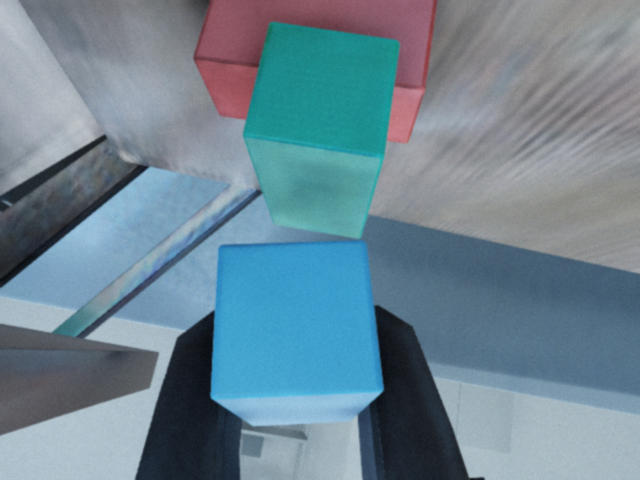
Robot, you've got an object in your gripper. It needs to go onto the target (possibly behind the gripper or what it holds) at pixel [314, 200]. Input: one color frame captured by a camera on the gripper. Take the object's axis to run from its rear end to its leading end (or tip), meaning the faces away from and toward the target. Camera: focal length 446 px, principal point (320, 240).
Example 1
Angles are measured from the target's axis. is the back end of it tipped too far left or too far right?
right
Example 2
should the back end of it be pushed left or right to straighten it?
left
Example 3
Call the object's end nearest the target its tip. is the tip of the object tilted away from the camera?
yes
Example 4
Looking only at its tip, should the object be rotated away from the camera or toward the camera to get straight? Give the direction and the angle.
Toward the camera, 12°
